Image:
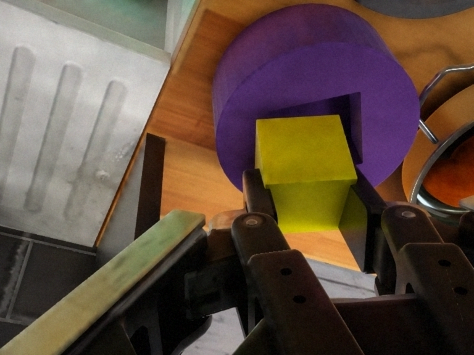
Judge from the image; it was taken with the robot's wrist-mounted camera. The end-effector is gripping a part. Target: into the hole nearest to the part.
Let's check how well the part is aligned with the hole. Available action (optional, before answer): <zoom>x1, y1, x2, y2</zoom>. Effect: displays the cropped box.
<zoom>150, 0, 430, 280</zoom>
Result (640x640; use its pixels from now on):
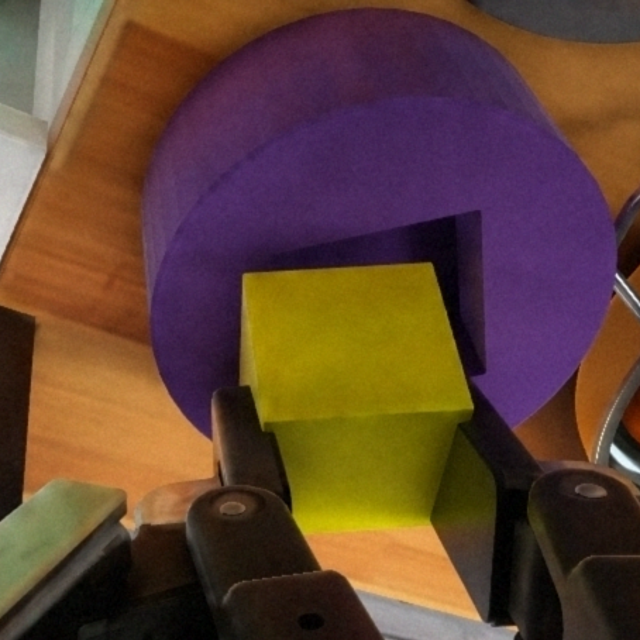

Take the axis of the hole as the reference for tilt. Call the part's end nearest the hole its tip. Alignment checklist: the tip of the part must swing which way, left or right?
left

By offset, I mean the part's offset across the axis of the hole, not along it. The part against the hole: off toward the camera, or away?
toward the camera

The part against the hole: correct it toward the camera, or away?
away

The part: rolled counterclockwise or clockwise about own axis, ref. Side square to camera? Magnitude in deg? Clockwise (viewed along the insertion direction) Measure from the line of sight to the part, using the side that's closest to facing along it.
Clockwise, 12°

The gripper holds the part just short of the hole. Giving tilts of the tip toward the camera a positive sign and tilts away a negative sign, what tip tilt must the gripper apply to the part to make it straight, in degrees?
-10°

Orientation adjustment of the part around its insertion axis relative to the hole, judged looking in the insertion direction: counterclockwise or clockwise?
counterclockwise
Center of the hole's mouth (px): [383, 317]
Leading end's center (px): [329, 333]
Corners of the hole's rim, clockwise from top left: [269, 254], [481, 209], [486, 374], [298, 412]
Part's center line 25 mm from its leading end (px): [354, 459]
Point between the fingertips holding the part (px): [341, 432]
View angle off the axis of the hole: 39°
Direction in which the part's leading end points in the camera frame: [-0.07, -0.78, 0.62]
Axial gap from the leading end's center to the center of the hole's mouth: 3.4 mm
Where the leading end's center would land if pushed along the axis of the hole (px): [326, 320]
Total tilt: 11°
